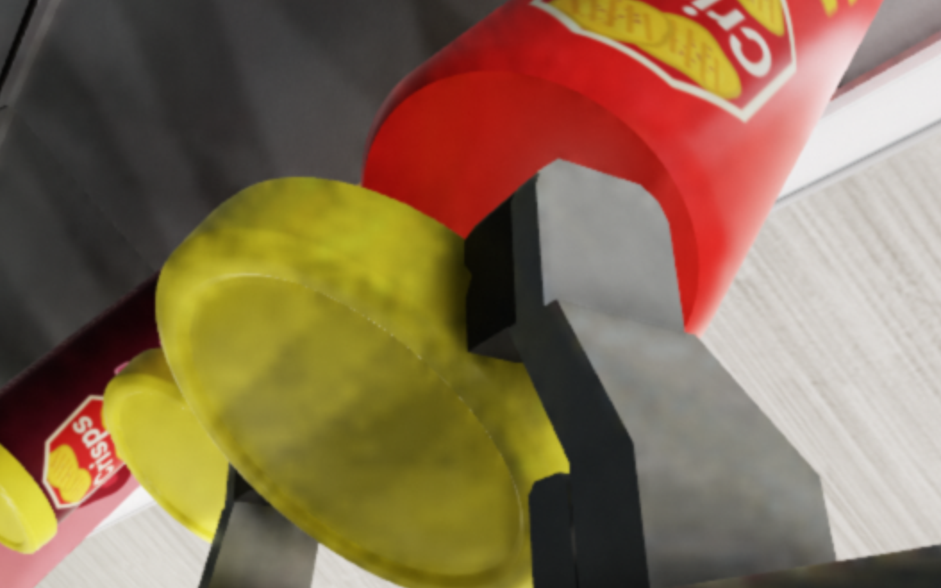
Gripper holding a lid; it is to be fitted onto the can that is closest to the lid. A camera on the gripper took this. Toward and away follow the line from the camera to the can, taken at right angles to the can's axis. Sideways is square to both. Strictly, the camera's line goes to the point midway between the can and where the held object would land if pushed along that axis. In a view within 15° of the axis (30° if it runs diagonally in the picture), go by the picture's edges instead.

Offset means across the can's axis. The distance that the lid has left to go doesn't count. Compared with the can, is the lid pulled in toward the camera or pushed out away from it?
Pushed out
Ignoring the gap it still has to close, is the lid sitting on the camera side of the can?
No
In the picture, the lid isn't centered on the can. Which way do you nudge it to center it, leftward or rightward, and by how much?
Rightward, 1 mm
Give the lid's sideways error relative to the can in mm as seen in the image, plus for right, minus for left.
-1 mm
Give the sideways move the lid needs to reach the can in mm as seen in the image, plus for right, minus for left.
+1 mm
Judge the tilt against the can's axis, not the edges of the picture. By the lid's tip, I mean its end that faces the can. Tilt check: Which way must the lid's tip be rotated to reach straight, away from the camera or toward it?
The tip must be rotated 5° away from the camera.
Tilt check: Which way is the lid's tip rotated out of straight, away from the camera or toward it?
The tip is rotated 5° toward the camera.
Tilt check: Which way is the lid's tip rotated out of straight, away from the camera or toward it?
The tip is rotated 5° toward the camera.
